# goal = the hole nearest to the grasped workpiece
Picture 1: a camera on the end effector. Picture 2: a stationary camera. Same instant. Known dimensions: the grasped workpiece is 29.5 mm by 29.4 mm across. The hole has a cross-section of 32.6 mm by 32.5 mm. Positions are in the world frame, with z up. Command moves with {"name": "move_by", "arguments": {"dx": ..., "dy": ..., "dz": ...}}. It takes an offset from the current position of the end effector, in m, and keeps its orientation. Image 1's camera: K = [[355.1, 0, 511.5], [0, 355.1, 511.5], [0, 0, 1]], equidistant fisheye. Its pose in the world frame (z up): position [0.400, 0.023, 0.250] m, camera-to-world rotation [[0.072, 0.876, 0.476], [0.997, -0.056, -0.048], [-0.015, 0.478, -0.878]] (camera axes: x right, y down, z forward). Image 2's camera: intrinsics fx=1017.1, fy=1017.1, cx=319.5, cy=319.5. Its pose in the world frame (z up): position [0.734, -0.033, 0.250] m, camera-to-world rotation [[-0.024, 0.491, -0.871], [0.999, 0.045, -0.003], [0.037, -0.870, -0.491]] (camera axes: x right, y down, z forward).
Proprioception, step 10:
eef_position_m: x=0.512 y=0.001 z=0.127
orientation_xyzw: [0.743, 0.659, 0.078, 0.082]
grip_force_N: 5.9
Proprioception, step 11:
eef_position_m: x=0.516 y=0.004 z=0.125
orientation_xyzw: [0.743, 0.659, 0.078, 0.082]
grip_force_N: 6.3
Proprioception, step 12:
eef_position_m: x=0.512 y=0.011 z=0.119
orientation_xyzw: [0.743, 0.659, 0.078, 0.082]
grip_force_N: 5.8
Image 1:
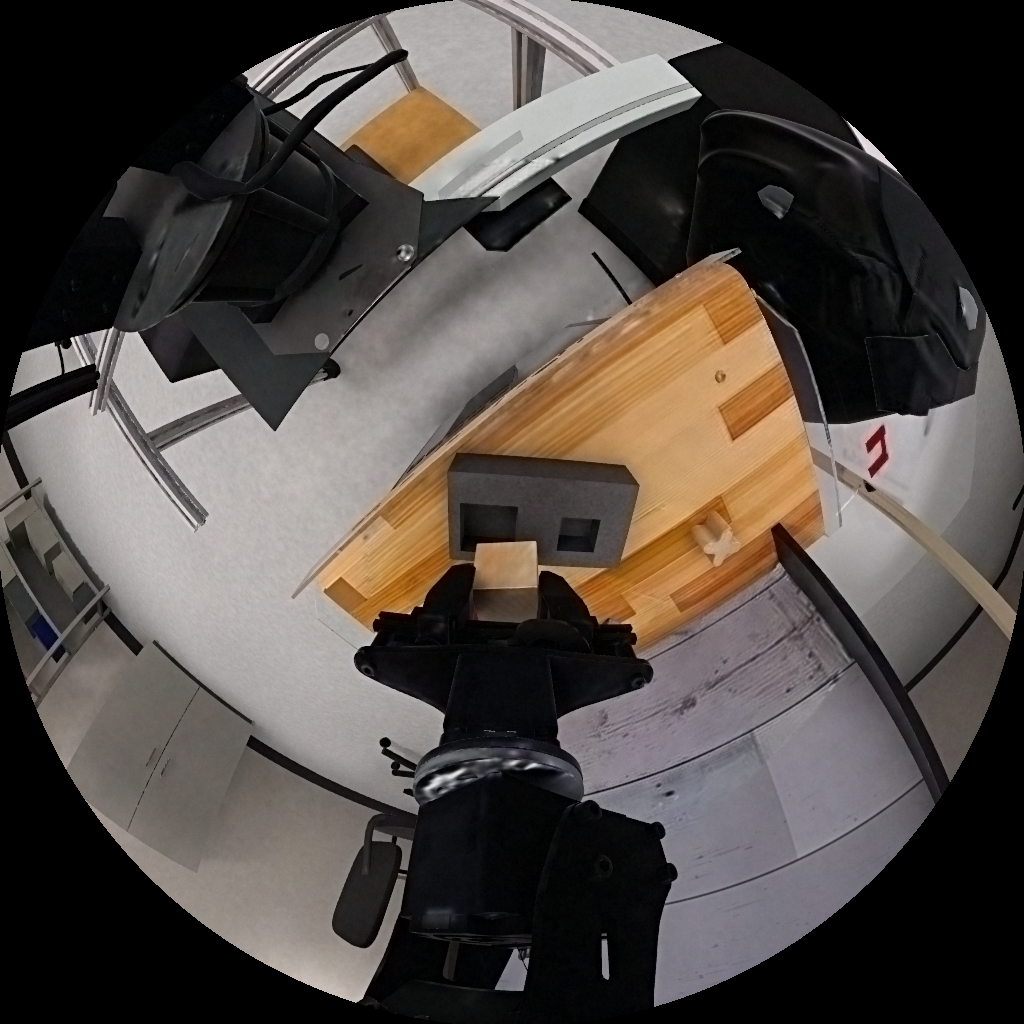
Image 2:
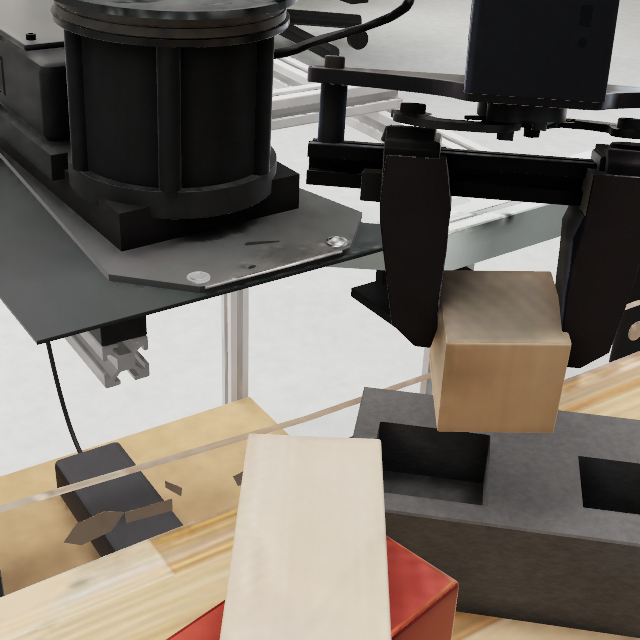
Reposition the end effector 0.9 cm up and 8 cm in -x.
{"name": "move_by", "arguments": {"dx": -0.080, "dy": 0.000, "dz": 0.009}}
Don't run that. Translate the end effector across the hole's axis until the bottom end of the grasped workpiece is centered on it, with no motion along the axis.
{"name": "move_by", "arguments": {"dx": -0.004, "dy": -0.012, "dz": 0.000}}
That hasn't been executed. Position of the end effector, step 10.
x=0.512 y=0.001 z=0.127
